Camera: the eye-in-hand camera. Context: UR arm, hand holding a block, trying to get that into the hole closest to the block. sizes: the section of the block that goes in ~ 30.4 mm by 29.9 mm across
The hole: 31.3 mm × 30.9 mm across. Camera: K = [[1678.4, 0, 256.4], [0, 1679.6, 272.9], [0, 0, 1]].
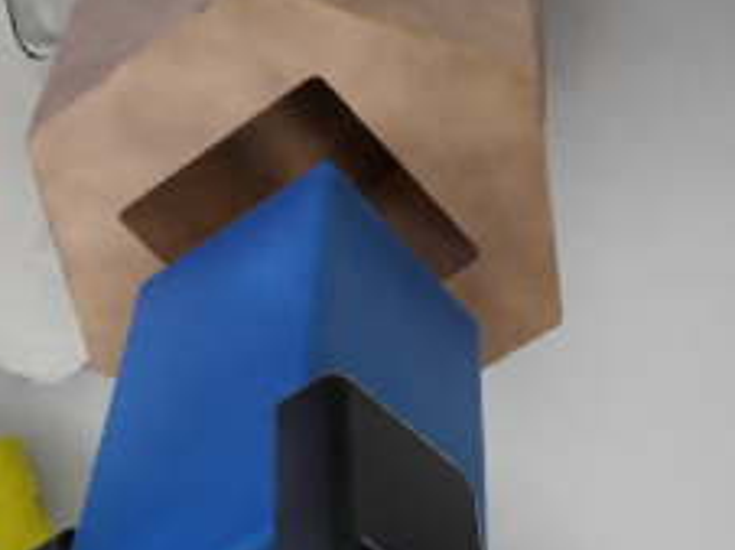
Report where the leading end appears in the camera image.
[310, 304]
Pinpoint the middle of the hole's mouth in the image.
[299, 236]
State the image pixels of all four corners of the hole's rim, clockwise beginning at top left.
[114, 215], [316, 69], [485, 257], [285, 383]
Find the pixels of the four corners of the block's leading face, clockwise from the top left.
[136, 283], [328, 154], [485, 325], [294, 437]
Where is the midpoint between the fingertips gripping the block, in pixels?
[248, 516]
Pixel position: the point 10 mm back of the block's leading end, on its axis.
[305, 356]
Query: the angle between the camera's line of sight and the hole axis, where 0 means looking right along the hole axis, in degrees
33.0
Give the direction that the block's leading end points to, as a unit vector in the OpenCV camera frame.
[0.08, -0.57, 0.82]
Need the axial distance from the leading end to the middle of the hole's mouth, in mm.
1
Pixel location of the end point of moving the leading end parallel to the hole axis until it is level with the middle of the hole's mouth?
[310, 299]
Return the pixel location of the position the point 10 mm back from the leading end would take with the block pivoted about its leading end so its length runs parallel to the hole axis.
[306, 355]
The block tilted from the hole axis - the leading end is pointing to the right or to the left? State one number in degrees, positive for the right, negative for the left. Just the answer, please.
0.5
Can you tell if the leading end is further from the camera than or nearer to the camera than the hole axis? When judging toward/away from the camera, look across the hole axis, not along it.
further
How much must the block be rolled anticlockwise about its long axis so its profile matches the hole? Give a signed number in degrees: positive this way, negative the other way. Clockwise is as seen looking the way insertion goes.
0.3
